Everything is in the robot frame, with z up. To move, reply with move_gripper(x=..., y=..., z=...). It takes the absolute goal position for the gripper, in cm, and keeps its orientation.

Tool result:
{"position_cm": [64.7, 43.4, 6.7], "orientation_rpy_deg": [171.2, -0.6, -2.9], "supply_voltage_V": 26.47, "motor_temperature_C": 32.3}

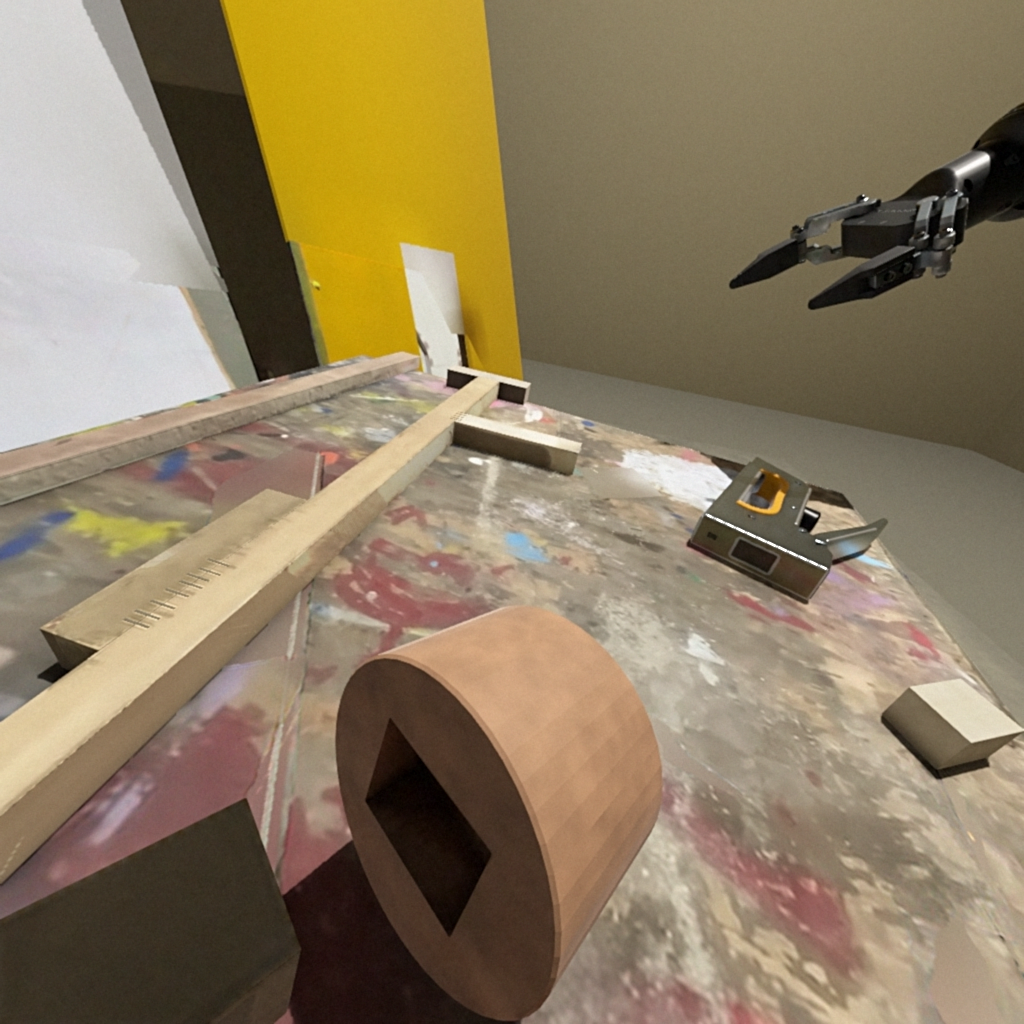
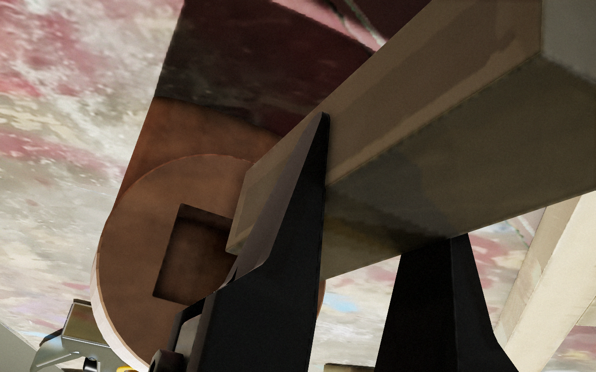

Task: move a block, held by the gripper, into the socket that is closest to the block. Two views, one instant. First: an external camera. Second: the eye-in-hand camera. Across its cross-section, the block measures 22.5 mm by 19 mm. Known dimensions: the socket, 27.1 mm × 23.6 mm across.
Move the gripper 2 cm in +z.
move_gripper(x=64.7, y=43.4, z=8.7)
